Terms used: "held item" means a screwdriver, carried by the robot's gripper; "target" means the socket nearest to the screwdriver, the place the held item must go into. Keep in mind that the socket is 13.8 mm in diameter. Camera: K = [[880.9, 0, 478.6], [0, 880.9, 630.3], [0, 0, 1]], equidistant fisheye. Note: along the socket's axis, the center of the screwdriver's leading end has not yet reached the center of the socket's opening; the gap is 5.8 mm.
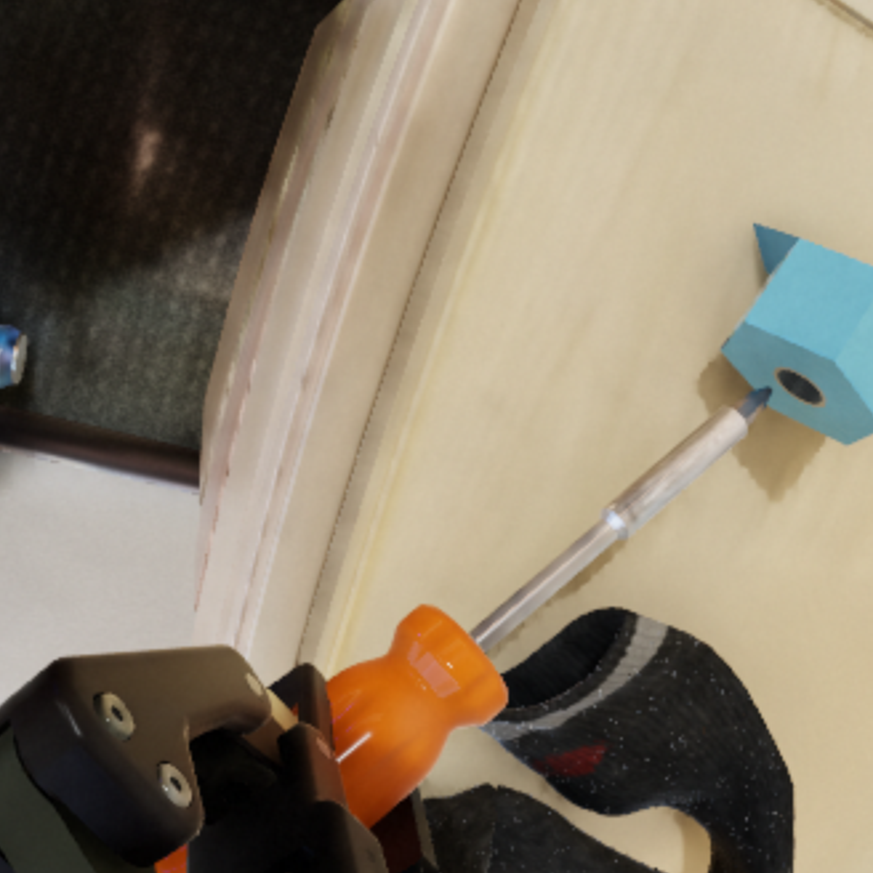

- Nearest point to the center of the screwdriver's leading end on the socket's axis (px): (788, 403)
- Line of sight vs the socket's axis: 67°
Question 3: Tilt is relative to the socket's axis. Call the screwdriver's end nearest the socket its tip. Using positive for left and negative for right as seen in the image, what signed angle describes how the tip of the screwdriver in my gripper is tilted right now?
-12°
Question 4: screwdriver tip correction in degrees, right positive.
-12
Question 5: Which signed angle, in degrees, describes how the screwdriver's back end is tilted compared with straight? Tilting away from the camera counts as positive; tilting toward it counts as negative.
-15°
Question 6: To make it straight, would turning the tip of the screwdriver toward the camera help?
Yes
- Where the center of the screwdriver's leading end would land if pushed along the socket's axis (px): (780, 373)
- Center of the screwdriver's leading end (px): (769, 389)
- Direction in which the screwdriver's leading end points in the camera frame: [0.74, -0.64, 0.20]
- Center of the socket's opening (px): (799, 387)
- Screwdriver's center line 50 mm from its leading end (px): (642, 499)
